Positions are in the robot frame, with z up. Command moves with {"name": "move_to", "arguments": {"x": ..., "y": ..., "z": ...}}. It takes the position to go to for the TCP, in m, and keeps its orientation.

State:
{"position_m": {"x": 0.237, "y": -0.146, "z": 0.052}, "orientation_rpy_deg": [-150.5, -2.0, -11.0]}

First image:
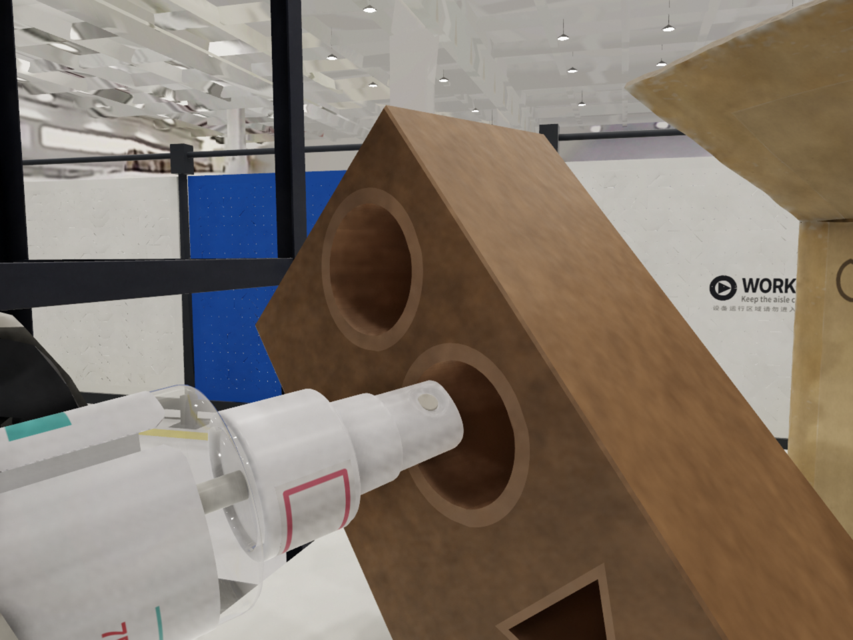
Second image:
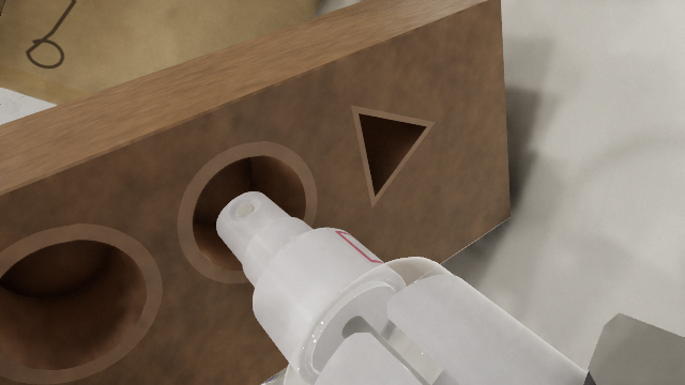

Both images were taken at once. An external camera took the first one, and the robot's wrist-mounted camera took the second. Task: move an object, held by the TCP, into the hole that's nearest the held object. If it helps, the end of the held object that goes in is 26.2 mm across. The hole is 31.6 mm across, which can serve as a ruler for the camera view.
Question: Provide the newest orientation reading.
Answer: [-150.5, -2.0, -11.0]
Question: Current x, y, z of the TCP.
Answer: {"x": 0.237, "y": -0.146, "z": 0.052}
